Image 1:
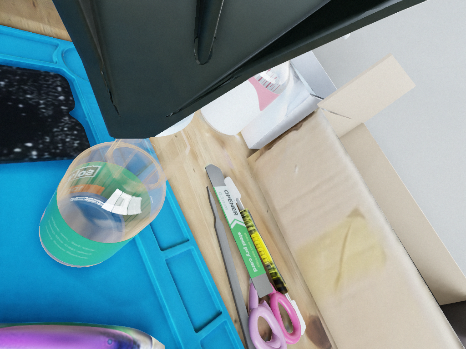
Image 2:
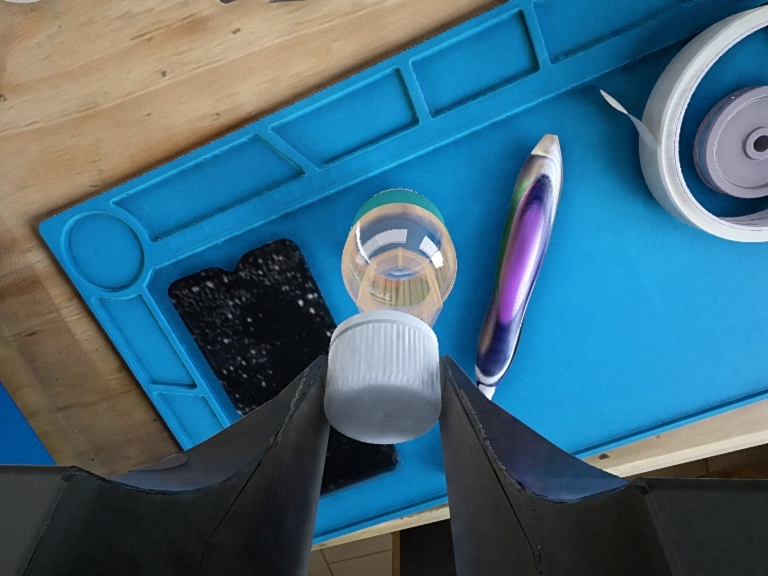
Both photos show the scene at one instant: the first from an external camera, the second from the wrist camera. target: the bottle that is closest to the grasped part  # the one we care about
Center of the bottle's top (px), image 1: (160, 136)
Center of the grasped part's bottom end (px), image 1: (149, 101)
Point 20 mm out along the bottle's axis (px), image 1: (189, 102)
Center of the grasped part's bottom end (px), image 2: (384, 346)
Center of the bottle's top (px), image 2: (399, 305)
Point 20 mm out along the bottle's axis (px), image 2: (399, 332)
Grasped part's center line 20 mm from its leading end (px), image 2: (382, 404)
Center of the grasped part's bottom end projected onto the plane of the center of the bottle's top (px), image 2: (384, 333)
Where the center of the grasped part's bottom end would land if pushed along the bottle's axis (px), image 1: (137, 119)
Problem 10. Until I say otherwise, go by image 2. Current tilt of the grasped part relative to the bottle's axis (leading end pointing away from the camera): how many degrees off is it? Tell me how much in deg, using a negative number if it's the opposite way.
-24
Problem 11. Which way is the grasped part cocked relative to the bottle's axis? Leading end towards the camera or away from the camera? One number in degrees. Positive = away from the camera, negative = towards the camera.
-24
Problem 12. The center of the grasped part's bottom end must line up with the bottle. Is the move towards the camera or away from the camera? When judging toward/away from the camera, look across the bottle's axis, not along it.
Towards
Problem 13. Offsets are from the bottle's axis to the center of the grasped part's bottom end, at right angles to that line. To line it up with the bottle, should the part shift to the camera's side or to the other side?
the camera's side
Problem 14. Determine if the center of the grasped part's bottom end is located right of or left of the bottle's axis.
Left
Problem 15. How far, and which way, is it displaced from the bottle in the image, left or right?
4.4 mm left
